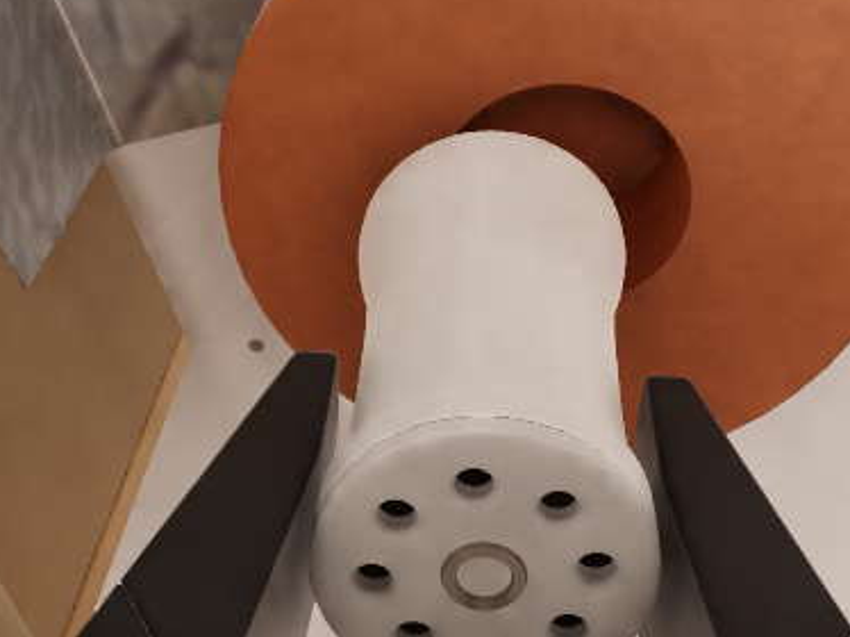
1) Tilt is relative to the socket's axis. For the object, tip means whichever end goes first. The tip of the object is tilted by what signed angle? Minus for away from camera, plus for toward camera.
-1.9°

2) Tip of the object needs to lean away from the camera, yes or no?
No

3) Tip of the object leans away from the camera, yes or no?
Yes

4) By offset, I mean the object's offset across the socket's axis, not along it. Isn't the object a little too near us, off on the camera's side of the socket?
Yes

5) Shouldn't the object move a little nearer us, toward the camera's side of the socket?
No

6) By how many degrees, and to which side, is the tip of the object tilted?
1.7° to the left

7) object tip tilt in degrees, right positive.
-1.7

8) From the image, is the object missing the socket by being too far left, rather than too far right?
Yes

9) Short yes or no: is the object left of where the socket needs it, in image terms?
Yes
